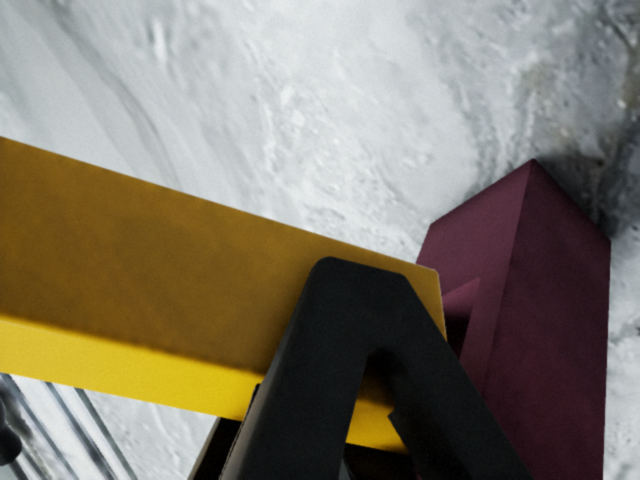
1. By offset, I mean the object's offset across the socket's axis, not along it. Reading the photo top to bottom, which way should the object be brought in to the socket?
Toward the top

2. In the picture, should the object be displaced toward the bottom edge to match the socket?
No

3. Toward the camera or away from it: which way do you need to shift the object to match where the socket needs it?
Away

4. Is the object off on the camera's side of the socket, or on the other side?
the camera's side

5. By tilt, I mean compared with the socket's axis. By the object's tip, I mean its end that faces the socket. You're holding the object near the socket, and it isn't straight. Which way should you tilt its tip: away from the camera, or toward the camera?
toward

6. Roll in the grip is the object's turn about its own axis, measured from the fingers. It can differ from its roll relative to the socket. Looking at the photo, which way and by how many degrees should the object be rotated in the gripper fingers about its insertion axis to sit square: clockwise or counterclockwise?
clockwise, 2°

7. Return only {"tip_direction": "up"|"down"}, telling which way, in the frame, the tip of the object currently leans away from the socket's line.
{"tip_direction": "up"}

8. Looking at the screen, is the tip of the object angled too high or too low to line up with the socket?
Too high

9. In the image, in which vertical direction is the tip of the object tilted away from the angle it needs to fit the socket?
Up
